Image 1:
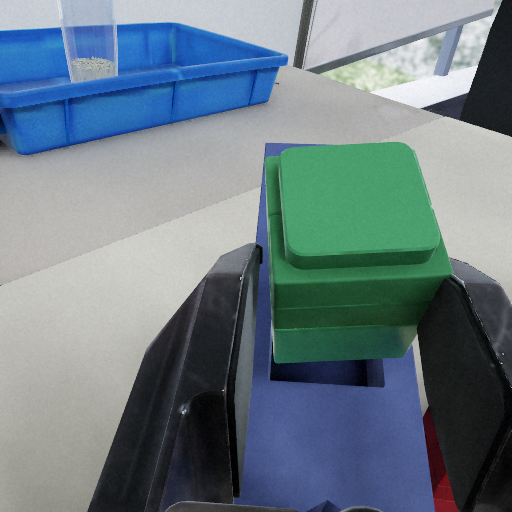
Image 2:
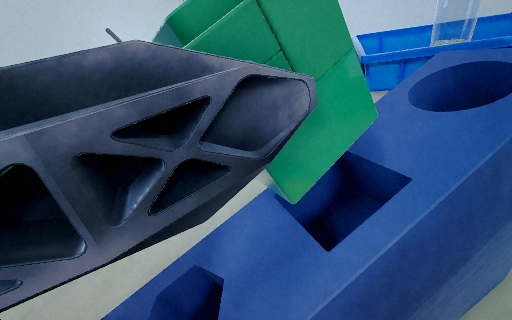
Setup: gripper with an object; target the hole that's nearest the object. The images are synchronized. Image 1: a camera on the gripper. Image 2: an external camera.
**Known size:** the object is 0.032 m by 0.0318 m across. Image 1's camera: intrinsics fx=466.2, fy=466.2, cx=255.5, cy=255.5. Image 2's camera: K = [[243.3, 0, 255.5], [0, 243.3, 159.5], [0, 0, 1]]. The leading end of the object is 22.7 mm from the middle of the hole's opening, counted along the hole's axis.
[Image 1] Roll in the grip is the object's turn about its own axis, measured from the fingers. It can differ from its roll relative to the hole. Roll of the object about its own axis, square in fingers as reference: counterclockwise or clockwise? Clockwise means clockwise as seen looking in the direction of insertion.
Counterclockwise
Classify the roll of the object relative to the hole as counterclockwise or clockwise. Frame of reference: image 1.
Counterclockwise
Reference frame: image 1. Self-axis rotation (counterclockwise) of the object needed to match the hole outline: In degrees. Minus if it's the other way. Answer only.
-6
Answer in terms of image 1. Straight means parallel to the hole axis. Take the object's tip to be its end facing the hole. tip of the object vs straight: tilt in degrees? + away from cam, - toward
+4°
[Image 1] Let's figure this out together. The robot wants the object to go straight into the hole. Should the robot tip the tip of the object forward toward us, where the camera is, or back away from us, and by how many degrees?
Forward toward us, 4 degrees.
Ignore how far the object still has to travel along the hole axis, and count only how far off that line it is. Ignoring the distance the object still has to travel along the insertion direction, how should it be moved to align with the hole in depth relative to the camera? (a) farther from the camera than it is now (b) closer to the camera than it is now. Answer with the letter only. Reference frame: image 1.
a
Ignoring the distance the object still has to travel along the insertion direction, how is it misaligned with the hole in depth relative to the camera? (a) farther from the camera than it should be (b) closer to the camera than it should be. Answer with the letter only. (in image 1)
b
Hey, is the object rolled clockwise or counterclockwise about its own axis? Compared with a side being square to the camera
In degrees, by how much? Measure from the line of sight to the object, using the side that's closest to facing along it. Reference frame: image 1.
Counterclockwise, 17°
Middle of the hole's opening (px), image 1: (325, 331)
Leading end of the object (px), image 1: (331, 303)
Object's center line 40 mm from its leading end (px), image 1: (351, 204)
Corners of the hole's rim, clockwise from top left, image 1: (273, 284), (376, 289), (385, 387), (267, 380)
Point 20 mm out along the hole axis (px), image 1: (332, 296)
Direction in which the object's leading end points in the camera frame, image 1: [0.04, 0.55, 0.83]
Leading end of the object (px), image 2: (298, 145)
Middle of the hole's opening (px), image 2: (333, 189)
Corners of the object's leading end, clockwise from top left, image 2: (237, 166), (301, 106), (380, 115), (294, 206)
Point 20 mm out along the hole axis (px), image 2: (311, 145)
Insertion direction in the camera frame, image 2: [0.48, 0.72, 0.50]
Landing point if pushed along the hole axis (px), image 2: (324, 195)
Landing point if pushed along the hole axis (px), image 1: (323, 342)
